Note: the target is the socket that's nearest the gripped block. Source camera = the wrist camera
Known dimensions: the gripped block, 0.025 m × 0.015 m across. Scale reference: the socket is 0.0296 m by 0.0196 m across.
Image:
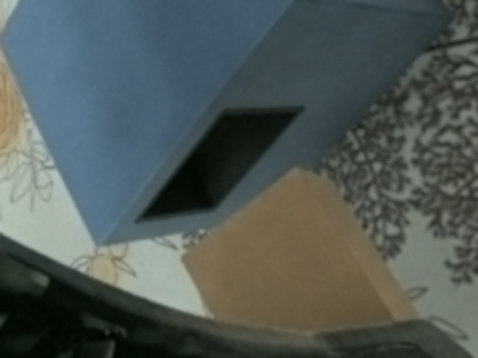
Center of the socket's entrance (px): (218, 165)
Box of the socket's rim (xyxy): [140, 112, 298, 218]
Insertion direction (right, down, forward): [-0.54, -0.79, 0.30]
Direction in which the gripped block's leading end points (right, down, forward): [-0.53, -0.80, 0.29]
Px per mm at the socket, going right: 5.4
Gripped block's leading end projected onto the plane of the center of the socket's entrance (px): (207, 137)

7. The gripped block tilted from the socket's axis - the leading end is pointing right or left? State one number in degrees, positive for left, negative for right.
0

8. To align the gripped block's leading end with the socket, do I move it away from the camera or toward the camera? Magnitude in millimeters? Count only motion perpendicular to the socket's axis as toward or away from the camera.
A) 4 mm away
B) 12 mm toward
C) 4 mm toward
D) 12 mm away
D

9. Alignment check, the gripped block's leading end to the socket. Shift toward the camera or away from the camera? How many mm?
Away, 12 mm

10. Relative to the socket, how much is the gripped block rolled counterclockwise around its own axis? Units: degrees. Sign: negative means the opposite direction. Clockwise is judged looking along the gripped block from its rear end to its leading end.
-21
